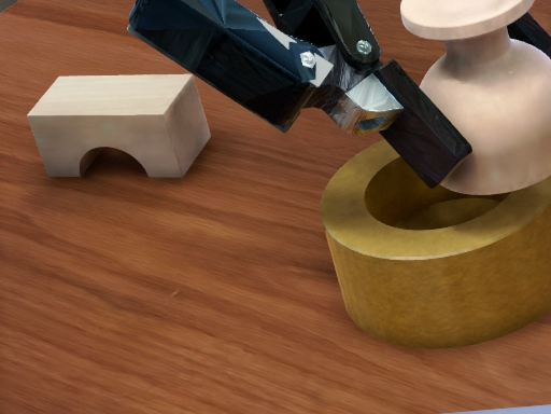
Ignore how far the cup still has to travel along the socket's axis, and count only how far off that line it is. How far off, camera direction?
17.8 mm too close to the camera.
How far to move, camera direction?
17.8 mm away from the camera.
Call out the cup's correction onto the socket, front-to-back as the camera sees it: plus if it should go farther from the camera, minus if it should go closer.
+17.8 mm
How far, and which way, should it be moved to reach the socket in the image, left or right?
21.3 mm left
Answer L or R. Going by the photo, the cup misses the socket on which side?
R
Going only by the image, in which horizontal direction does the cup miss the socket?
Rightward
